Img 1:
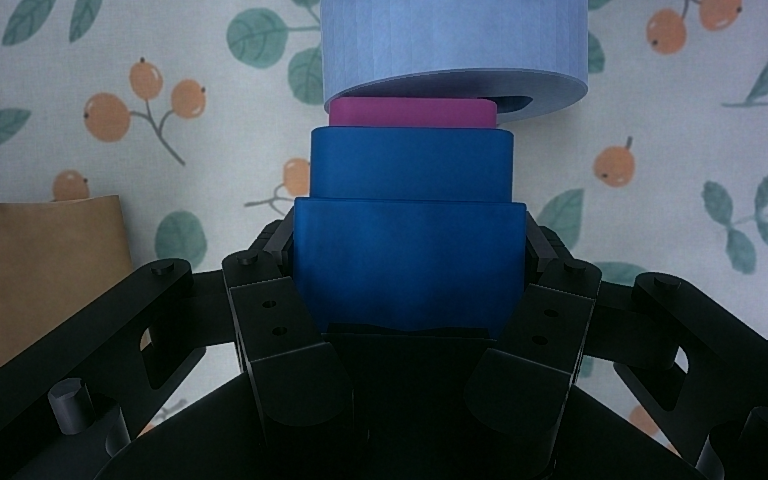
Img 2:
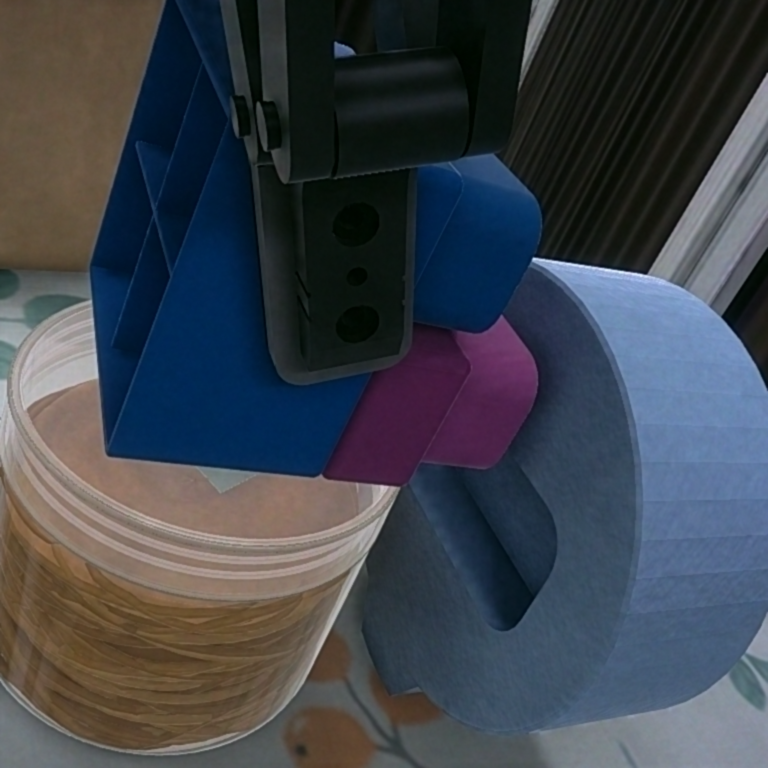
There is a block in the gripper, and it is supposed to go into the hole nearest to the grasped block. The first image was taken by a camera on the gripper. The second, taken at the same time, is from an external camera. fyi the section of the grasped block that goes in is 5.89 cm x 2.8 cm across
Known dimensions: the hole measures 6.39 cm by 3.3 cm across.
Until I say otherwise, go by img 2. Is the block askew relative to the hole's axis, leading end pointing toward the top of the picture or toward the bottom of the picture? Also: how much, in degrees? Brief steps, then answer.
Leading end at [461, 348]
50 mm back along its center line: [248, 305]
If it were straight, that would be at [246, 330]
The difference has a component of 25.4 px toward the top of the picture
At about 5.17 px/mm, that's 25.4 / 5.17 = 4.9 mm
Its back end leans asin(4.9 / 50) = 6° that way, so its leading end points toward the bottom of the picture
Answer: 6° down
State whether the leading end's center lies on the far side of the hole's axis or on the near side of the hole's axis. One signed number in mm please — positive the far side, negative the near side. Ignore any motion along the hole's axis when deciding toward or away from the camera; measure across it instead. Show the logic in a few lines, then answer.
Img 2: leading end at [461, 348], hole at [466, 487]
Img 1: leading end at [412, 108], hole at [450, 107]
Let g be the gap along the axis, d the offset away from img 2's camera, and s the offset downward in img 2
s ≈ -30.8 mm
In img 2 it looks 0.6 mm out along the axis: 0.82 g + 0.57 d + 0.05 s = 0.6
In img 1 it looks -13.8 mm across the axis (right is positive): -0.84 d + 0.54 s = -13.8
Solving: g = 5.0 mm, d = -3.4 mm
Answer: -3.4
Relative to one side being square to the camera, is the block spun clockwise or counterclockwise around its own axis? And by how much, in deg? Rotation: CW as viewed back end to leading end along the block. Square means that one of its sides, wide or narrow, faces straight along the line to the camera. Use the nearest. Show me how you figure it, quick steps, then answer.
Across its leading end, its midline runs from [434, 397] to [490, 296]
Square to the camera, that would run from [448, 410] to [474, 286]
So it's rolled about 29° clockwise
Answer: 29° clockwise
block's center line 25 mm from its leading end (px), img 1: [409, 176]
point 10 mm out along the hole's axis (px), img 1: [451, 132]
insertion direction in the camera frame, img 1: [-0.03, -1.00, -0.07]
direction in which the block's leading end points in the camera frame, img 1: [0.03, -1.00, 0.00]
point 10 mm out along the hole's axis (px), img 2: [428, 487]
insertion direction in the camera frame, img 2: [0.87, 0.05, 0.50]
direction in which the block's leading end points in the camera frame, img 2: [0.86, 0.15, 0.49]
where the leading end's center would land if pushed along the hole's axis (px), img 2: [479, 350]
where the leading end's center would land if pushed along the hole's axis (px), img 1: [411, 94]
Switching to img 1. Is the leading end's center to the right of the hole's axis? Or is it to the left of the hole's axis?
left
